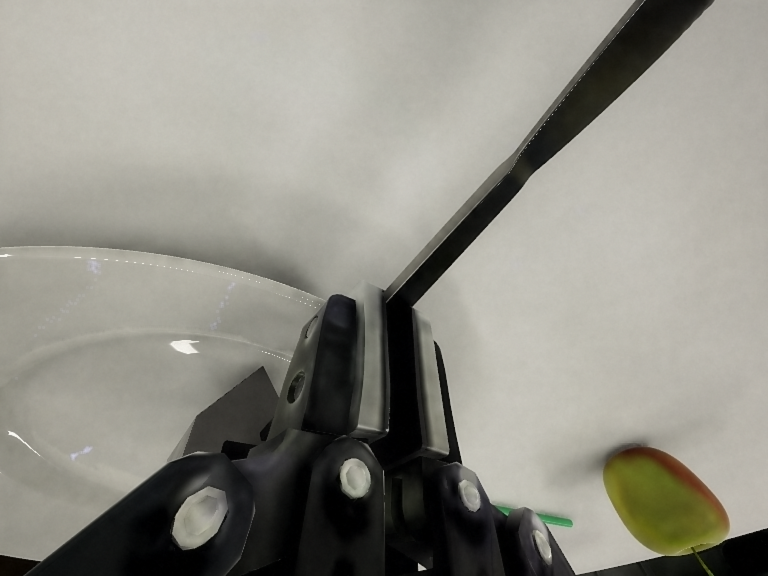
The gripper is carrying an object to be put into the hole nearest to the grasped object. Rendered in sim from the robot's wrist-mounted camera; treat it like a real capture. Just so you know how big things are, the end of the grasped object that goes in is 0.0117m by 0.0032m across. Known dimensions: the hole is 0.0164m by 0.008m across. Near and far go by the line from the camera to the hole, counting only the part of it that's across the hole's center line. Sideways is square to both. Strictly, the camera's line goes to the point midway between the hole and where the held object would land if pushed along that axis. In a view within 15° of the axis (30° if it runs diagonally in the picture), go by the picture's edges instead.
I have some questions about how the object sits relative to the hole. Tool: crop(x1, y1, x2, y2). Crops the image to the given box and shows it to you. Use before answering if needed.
crop(160, 360, 320, 520)
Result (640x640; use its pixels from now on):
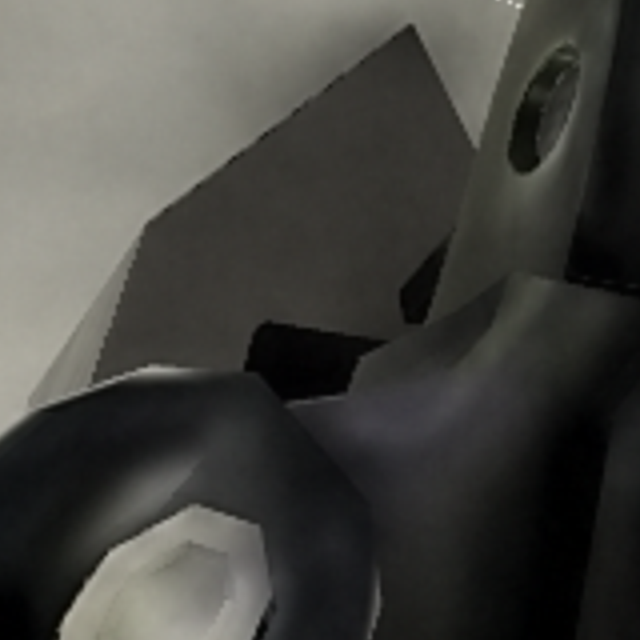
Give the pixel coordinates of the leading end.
x=455, y=299
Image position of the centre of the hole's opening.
x=343, y=381
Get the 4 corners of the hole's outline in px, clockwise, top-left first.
x=256, y=319, x=442, y=350, x=429, y=443, x=230, y=418
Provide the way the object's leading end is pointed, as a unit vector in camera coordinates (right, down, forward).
[-0.59, 0.69, 0.43]
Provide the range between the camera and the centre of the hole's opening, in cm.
12.7 cm
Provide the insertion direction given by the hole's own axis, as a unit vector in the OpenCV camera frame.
[-0.60, 0.69, 0.41]
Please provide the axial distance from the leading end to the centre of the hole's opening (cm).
0.4
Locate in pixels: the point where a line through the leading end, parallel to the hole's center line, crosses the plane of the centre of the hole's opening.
x=435, y=321
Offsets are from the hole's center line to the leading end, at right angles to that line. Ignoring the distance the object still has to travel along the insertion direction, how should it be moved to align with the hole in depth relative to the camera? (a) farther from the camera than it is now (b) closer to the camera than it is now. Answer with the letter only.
b
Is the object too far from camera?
Yes
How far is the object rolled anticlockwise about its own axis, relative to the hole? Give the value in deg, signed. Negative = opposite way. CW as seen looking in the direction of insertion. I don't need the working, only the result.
22
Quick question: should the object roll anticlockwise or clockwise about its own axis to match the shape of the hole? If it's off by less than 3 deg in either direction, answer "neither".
clockwise
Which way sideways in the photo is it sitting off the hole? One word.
right
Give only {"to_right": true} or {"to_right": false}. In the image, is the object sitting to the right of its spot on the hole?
{"to_right": true}
